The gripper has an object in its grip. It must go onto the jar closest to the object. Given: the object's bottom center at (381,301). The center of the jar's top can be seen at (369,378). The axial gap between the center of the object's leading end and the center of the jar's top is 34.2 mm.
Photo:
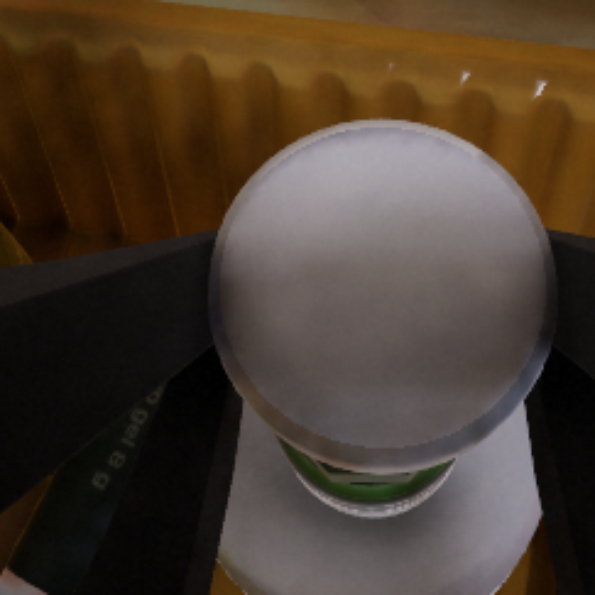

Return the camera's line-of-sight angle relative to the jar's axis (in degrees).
16 degrees
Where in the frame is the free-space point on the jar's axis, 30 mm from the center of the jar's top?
(363,295)
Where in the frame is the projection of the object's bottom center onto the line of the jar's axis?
(362,279)
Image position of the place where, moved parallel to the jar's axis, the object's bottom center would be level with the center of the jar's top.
(383,395)
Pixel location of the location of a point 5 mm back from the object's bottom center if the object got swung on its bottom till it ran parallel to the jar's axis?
(380,281)
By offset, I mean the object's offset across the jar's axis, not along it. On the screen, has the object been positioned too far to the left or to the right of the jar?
It has been positioned too far to the right.
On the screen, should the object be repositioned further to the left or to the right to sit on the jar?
It should be repositioned further to the left.
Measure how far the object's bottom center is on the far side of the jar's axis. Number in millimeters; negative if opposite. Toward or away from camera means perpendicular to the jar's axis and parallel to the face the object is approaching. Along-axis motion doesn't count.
-2.4
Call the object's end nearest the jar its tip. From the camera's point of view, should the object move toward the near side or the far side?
Toward the far side.
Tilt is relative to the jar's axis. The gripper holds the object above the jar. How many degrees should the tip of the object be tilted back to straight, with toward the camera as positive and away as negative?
+7°
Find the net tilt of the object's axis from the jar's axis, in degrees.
7 degrees
